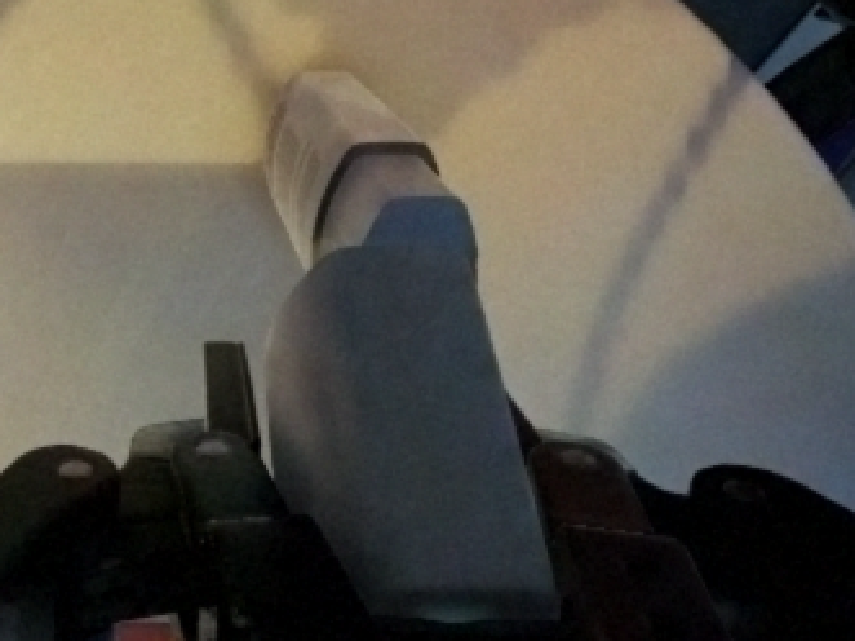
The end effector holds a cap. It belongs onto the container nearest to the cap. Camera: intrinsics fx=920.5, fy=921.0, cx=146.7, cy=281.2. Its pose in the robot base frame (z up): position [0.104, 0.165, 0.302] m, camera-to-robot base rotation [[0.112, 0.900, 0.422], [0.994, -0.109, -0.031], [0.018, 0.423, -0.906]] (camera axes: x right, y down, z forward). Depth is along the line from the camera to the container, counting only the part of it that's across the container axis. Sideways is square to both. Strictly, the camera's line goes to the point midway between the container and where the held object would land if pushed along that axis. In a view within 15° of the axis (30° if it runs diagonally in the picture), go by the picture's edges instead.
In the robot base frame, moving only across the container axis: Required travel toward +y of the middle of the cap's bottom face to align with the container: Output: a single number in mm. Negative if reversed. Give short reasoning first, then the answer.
Move to the right ≈ 10.2 mm, along [-0.43, 0.90, 0.00]
Move further from the camera ≈ 21.4 mm, along [0.90, 0.43, 0.00]
y: 10.2 × 0.9 + 21.4 × 0.43 = 18.4 mm
Answer: 18.4
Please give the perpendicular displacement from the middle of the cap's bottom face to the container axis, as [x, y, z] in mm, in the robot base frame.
[15.0, 18.4, 0.0]
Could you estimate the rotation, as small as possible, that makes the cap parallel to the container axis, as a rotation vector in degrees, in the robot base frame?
[-4, -28, 0]
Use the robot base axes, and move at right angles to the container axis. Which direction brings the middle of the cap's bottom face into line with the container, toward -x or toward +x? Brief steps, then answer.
Move to the right ≈ 10.2 mm, along [-0.43, 0.90, 0.00]
Move further from the camera ≈ 21.4 mm, along [0.90, 0.43, 0.00]
x: 10.2 × -0.43 + 21.4 × 0.9 = 14.9 mm
Answer: +x
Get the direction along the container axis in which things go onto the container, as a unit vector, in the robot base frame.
[0.00, 0.00, -1.00]
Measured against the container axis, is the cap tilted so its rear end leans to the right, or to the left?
left
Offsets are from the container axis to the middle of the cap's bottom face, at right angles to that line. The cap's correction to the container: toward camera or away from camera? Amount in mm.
Away from camera, 21.4 mm.
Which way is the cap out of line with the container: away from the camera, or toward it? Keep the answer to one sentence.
It is out of line toward the camera.
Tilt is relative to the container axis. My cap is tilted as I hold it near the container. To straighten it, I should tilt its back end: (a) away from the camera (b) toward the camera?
b
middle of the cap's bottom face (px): (365, 343)
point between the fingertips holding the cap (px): (333, 392)
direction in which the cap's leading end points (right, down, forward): [-0.01, -0.80, 0.60]
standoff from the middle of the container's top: 42.1 mm
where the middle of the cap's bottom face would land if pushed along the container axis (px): (313, 233)
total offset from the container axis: 23.7 mm
